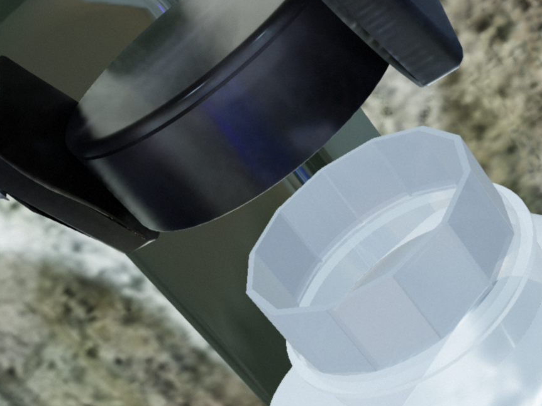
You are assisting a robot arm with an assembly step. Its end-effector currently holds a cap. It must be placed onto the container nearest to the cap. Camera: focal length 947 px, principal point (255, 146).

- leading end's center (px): (262, 115)
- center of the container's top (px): (351, 214)
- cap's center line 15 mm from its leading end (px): (207, 48)
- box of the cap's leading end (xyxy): [138, 8, 401, 233]
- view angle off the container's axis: 62 deg
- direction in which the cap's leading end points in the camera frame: [0.60, 0.72, 0.35]
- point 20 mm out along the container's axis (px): (291, 136)
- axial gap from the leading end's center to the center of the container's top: 29.4 mm
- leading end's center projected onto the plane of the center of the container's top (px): (357, 236)
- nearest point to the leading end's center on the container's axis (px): (260, 97)

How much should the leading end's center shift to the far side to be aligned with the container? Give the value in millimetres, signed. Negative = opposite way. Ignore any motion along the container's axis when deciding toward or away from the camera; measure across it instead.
7.7

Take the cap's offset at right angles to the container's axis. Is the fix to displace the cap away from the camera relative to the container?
Yes

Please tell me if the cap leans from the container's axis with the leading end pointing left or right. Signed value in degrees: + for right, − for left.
1

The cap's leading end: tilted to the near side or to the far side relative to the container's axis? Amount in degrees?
near side, 1 deg
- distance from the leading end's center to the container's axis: 7.9 mm
